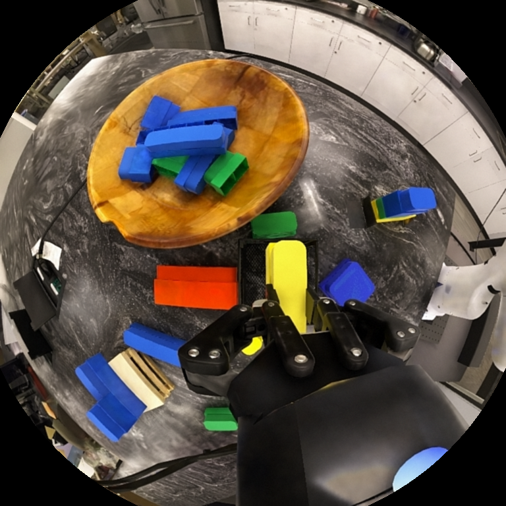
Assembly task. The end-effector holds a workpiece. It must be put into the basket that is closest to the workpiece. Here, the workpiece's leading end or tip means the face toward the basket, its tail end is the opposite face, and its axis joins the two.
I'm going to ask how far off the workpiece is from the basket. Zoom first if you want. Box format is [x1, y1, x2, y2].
[170, 190, 360, 380]
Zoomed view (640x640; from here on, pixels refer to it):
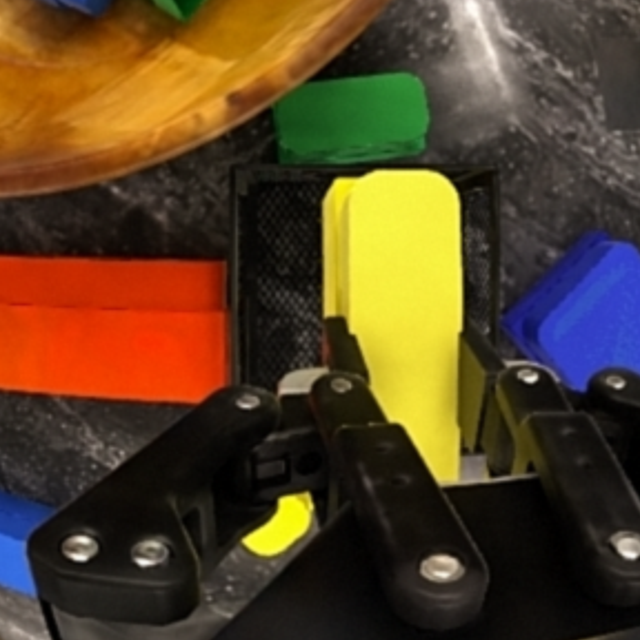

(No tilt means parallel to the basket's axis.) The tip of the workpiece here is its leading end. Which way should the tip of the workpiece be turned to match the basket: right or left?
Right

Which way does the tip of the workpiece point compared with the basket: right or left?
Left

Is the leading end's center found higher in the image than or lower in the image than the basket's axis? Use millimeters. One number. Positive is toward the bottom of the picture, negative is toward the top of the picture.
+6

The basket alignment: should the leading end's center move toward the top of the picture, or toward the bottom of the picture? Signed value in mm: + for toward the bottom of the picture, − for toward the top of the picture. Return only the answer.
-6

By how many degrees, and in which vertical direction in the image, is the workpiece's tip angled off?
4.3° down

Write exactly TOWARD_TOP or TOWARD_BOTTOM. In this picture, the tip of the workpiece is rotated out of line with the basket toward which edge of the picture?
TOWARD_BOTTOM
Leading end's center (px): x=370, y=339
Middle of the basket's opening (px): x=368, y=316
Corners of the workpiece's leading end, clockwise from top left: x=323, y=197, x=414, y=197, x=414, y=473, x=323, y=477
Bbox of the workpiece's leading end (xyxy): [323, 197, 414, 477]
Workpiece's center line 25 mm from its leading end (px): x=384, y=345
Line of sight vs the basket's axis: 9.3°
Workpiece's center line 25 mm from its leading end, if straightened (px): x=381, y=351
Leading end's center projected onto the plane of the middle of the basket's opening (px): x=365, y=332
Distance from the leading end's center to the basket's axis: 6 mm
